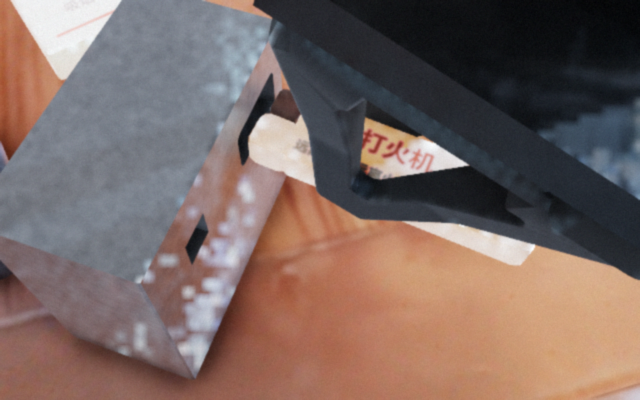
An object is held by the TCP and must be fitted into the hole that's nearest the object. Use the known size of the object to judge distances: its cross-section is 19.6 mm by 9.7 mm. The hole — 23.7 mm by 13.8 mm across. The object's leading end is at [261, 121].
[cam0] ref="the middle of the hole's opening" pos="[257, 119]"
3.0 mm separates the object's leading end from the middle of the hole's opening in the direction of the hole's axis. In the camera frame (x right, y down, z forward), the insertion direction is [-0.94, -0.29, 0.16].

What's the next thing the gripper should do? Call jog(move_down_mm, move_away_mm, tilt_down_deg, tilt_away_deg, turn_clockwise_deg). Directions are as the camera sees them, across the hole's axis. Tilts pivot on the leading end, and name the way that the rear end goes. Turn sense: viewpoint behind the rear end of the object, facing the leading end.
jog(-0.2, 5.7, -5, -1, 1)

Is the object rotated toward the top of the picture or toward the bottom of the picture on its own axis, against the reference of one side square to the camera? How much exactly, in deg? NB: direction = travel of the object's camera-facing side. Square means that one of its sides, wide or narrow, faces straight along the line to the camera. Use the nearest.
Up, 31°

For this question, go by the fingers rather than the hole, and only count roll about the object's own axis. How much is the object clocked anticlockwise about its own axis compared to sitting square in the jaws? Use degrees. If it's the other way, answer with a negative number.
1
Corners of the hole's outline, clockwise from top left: [272, 69], [275, 102], [242, 169], [237, 139]
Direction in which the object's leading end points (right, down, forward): [-0.92, -0.37, 0.14]
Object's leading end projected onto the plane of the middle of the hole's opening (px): [251, 118]
